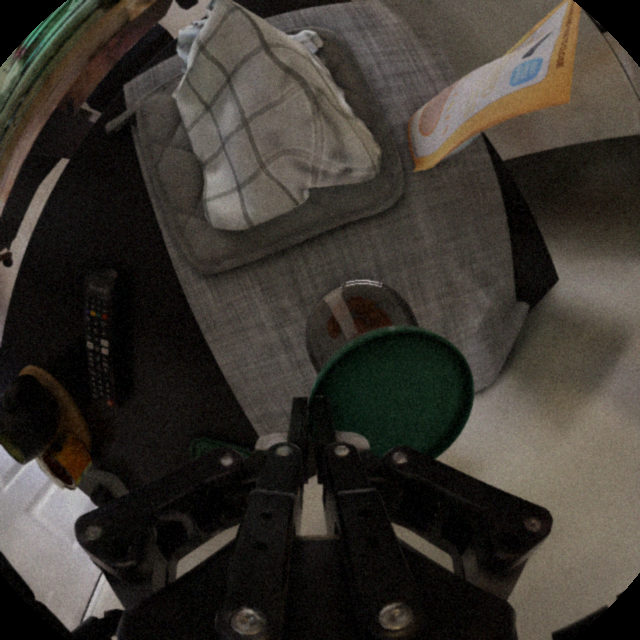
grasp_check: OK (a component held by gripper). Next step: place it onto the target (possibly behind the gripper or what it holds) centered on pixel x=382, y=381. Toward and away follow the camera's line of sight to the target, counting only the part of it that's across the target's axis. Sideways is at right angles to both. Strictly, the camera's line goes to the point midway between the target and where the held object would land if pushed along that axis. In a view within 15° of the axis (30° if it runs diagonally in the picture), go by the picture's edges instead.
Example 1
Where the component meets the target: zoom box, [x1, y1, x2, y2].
[220, 290, 510, 580]
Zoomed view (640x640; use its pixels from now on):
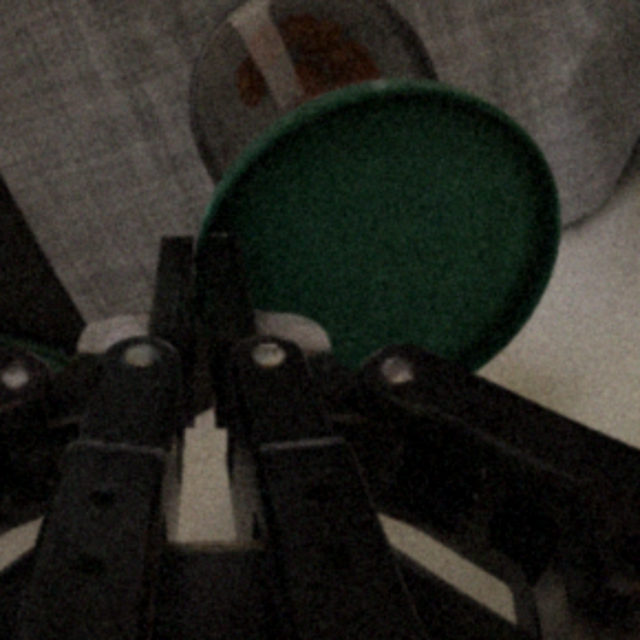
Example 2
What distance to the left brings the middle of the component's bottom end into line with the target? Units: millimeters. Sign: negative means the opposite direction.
0.0
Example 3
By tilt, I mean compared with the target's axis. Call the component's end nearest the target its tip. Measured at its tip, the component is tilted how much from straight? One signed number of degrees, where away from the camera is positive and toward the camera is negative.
+4.0°
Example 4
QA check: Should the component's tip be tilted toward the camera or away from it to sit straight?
The tip should be tilted 4.0° toward the camera.
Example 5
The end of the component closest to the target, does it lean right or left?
It leans left.
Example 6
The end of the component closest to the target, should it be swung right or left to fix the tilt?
It should be swung right.
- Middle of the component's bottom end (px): [383, 257]
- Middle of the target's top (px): [358, 201]
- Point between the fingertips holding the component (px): [201, 275]
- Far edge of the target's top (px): [397, 288]
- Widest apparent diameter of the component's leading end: 366 px
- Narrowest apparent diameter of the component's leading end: 298 px
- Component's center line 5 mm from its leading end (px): [389, 268]
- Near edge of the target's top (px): [308, 92]
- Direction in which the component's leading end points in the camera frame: [-0.03, -0.24, 0.97]
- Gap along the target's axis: 26.1 mm
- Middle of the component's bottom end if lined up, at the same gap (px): [383, 257]
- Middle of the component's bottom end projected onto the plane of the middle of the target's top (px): [358, 201]
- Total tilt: 4.5°
